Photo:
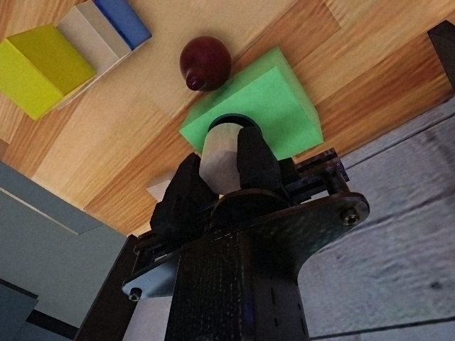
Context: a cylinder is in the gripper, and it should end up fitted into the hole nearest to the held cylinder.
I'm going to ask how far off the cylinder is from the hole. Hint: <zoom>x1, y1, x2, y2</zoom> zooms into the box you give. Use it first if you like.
<zoom>160, 100, 280, 220</zoom>
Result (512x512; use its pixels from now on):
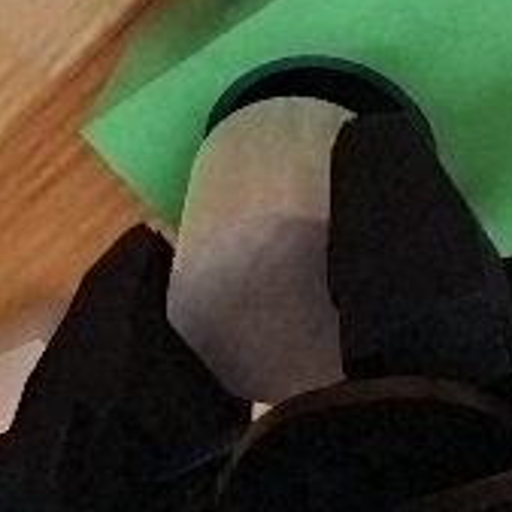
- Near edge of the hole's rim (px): [343, 71]
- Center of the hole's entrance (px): [319, 162]
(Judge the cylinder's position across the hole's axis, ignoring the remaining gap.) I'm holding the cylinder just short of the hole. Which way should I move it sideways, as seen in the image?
Right.
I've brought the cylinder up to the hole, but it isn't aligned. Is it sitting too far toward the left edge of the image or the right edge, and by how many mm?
The left edge, 2.5 mm
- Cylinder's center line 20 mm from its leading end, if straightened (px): [270, 277]
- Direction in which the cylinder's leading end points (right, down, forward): [0.03, -0.59, 0.80]
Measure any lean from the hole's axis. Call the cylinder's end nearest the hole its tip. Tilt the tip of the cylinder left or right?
Right
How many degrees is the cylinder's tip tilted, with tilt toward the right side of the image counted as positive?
-6°
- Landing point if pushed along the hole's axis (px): [302, 160]
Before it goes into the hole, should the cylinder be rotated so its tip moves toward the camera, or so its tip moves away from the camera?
It should be rotated so its tip moves toward the camera.
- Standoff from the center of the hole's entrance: 7.5 mm
